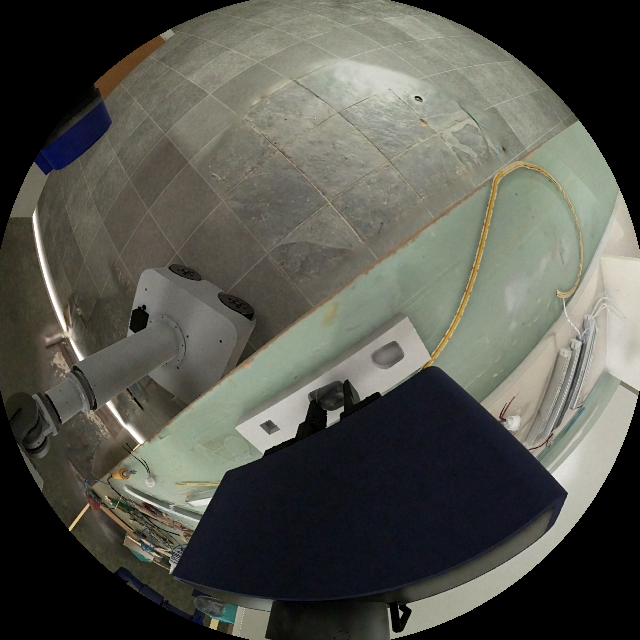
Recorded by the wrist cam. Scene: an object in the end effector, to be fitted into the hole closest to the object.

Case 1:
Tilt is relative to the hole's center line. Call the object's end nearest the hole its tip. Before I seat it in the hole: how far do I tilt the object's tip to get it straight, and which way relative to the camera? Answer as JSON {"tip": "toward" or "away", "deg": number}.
{"tip": "away", "deg": 6}
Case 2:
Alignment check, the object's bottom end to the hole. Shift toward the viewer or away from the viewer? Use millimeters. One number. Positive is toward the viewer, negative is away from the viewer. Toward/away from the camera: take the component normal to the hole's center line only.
-11.0
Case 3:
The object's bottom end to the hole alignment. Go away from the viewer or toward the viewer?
away
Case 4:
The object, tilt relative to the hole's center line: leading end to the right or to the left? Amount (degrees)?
left, 5°
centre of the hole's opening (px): (323, 397)
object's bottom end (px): (331, 391)
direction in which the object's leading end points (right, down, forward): [-0.07, -0.34, 0.94]
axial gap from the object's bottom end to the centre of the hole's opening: 7.6 mm
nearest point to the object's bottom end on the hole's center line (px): (323, 401)
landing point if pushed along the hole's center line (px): (331, 387)
